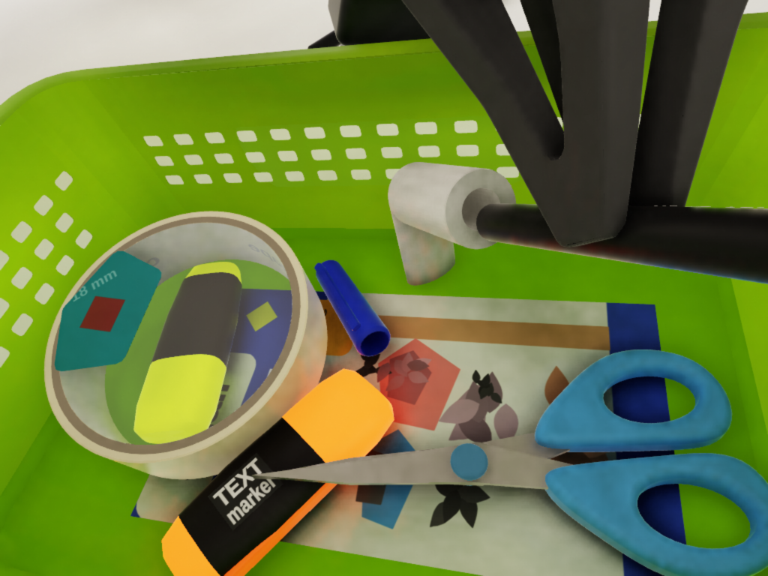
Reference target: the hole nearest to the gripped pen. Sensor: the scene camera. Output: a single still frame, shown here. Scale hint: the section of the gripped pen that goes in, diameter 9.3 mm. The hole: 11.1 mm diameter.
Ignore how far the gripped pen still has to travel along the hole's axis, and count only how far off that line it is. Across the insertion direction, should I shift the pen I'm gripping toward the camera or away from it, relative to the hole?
I should shift it toward the camera.
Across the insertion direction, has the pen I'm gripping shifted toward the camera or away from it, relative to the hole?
It has shifted away from the camera.
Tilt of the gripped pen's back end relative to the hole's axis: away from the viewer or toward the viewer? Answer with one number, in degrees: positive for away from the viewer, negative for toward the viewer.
-3.1
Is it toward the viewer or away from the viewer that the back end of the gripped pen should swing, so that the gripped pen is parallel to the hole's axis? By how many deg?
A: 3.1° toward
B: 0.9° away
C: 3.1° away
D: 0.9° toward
C
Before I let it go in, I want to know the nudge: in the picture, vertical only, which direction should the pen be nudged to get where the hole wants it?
Up
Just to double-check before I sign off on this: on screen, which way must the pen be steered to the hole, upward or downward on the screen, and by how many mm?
Upward, 2 mm
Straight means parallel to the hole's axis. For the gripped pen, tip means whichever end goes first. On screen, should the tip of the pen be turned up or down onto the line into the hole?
up
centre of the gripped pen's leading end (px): (491, 222)
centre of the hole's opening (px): (481, 209)
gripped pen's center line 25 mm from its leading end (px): (548, 227)
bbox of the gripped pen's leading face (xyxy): [474, 203, 508, 240]
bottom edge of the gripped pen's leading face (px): (487, 240)
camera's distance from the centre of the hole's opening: 14.6 cm
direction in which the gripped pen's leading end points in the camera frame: [-0.29, -0.15, 0.94]
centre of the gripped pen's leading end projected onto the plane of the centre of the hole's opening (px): (482, 219)
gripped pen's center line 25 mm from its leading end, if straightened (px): (551, 238)
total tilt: 5.8°
